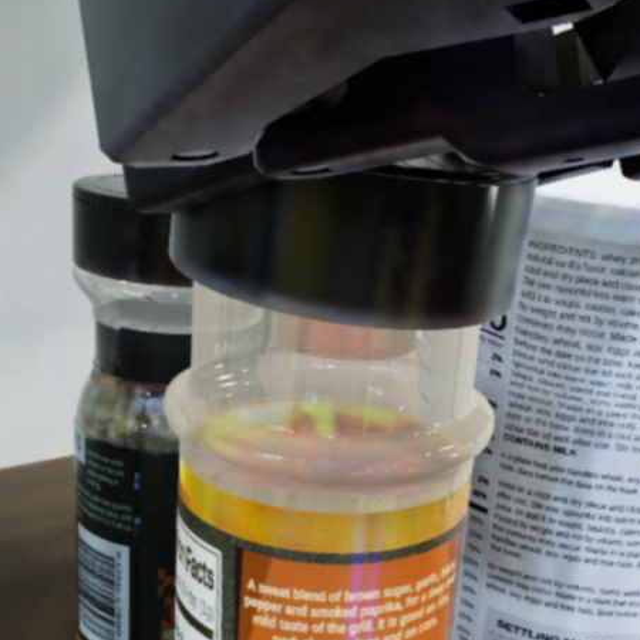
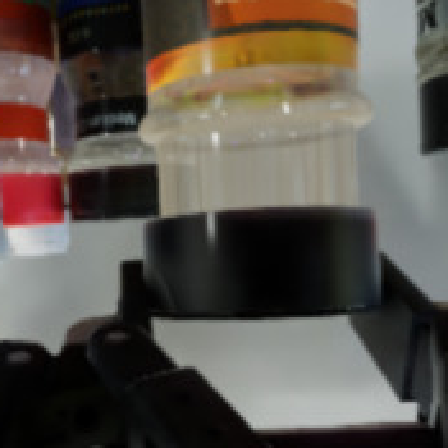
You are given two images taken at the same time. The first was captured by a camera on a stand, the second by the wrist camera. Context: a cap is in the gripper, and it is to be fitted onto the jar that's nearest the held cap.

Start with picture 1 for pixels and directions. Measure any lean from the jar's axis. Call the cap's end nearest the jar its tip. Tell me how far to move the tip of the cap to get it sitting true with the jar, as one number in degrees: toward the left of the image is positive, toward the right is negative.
-4°
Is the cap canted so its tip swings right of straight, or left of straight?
Left
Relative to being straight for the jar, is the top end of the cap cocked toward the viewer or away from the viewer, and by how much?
Toward the viewer, 3°
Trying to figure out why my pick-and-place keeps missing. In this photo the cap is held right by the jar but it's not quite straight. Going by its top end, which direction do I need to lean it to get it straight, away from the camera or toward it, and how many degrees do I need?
Away from the camera, 3°
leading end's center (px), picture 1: (343, 271)
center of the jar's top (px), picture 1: (332, 385)
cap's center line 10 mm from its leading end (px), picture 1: (352, 210)
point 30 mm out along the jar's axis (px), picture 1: (345, 205)
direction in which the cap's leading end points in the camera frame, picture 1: [-0.16, 0.92, 0.36]
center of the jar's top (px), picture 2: (252, 139)
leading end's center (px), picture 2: (255, 219)
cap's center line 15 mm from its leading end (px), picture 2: (258, 281)
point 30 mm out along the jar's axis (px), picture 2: (258, 263)
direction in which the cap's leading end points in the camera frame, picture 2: [-0.04, -1.00, 0.03]
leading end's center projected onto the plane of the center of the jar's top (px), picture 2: (251, 139)
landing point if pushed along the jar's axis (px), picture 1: (335, 385)
